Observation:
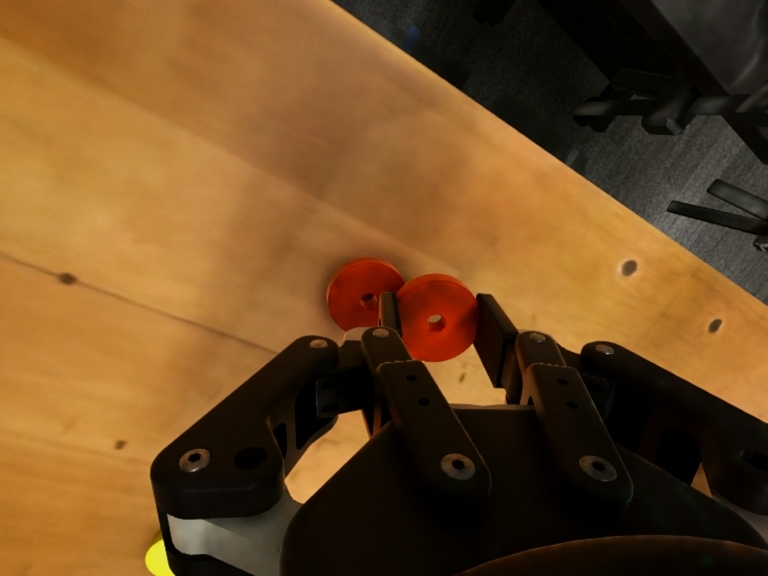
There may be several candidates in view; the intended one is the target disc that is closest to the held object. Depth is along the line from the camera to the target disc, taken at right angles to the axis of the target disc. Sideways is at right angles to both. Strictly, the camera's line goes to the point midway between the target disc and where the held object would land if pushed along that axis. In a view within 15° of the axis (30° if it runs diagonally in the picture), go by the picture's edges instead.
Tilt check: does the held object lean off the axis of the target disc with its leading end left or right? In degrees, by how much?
right, 7 degrees

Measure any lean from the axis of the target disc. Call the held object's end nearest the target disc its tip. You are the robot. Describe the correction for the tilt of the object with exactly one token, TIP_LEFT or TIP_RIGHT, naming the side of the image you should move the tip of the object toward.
TIP_LEFT

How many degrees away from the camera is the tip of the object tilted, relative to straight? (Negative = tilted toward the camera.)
5°

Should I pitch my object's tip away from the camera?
No.

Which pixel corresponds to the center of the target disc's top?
x=368, y=301

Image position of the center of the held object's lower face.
x=432, y=313

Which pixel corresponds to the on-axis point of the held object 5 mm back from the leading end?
x=434, y=319

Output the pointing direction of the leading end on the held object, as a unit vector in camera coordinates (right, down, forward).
[-0.03, -0.36, 0.93]

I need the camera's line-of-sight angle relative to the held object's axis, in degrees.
26 degrees

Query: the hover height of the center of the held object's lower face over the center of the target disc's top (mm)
18.7 mm

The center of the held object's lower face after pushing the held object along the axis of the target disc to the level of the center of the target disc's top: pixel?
x=421, y=296

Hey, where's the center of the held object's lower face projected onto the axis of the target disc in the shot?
x=375, y=320
